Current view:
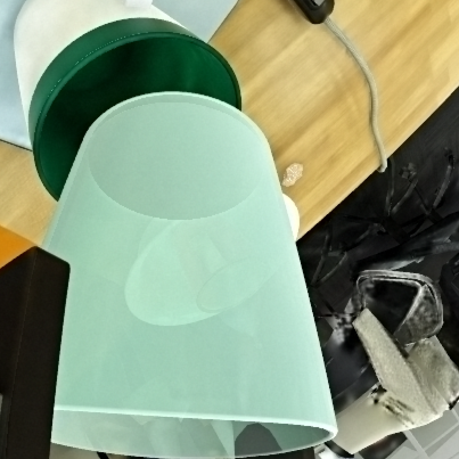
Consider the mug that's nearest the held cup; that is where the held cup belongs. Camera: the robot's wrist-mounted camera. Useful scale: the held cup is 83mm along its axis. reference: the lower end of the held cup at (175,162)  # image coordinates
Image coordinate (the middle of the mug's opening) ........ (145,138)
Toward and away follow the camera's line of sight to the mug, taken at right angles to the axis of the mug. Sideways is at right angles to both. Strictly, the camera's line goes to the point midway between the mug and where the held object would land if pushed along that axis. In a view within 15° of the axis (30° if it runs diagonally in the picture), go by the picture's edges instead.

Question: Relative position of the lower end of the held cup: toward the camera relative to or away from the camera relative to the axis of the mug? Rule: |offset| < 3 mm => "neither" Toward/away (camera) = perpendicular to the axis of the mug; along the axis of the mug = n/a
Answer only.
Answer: neither
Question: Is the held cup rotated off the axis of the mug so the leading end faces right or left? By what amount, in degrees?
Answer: Right, 27 degrees
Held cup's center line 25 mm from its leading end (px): (172,229)
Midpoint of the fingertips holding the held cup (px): (167,310)
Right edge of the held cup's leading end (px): (266,137)
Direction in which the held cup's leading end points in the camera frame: [0.04, -0.73, 0.68]
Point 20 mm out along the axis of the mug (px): (169,174)
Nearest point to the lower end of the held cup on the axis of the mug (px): (163,165)
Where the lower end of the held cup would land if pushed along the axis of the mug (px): (156,135)
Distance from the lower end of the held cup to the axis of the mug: 4 mm
